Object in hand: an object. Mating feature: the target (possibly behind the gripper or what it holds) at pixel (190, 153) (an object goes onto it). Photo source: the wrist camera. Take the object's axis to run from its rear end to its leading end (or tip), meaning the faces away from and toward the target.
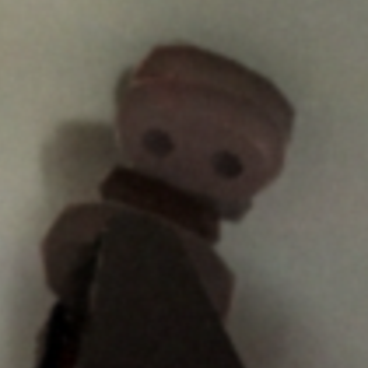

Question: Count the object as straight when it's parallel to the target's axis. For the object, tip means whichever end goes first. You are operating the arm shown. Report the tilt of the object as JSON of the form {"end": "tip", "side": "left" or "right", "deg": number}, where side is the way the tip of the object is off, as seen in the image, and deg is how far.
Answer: {"end": "tip", "side": "left", "deg": 3}
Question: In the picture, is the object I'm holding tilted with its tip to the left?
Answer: Yes
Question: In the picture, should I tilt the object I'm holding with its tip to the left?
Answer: No
